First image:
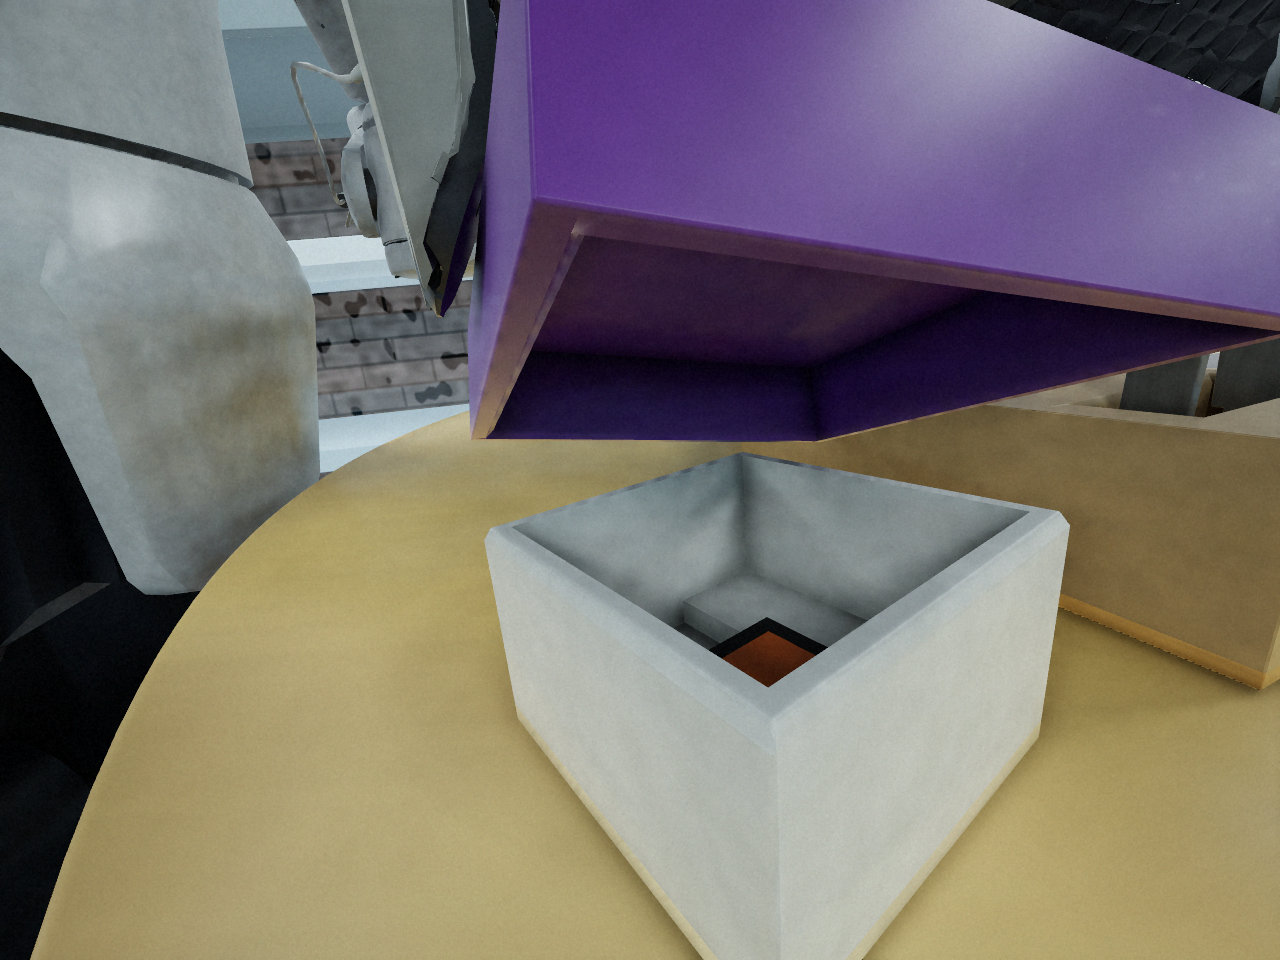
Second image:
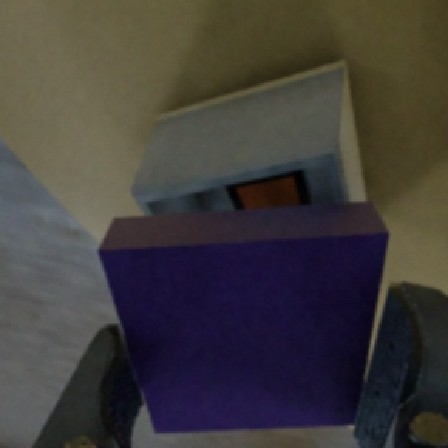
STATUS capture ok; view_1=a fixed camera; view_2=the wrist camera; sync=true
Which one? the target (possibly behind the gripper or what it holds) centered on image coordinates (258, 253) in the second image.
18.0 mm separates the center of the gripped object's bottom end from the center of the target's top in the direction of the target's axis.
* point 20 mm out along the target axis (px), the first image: [744, 378]
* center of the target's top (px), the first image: [749, 519]
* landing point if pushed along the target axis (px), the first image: [773, 539]
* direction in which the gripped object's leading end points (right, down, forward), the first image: [0.05, 1.00, -0.07]

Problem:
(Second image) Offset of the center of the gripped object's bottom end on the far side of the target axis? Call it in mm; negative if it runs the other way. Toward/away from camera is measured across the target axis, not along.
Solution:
7.6

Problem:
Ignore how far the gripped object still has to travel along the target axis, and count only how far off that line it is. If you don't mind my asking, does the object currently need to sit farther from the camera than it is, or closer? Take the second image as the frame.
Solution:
closer
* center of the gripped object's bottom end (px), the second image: [248, 315]
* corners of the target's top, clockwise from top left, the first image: [482, 527], [741, 450], [1070, 510], [773, 731]
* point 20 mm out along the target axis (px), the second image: [249, 306]

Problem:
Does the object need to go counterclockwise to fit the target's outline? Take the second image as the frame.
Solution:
Yes

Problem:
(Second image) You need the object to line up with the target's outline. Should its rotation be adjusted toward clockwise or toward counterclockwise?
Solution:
It should be adjusted toward counterclockwise.

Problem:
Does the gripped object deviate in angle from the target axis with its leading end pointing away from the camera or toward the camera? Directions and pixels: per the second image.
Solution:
away
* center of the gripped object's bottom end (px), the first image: [770, 401]

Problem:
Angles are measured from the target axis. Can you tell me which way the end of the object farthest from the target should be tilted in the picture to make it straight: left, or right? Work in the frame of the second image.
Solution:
Left

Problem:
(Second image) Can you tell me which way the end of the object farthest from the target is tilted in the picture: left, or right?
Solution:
Right
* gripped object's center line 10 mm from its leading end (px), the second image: [248, 336]
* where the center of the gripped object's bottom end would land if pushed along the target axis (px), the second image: [256, 270]
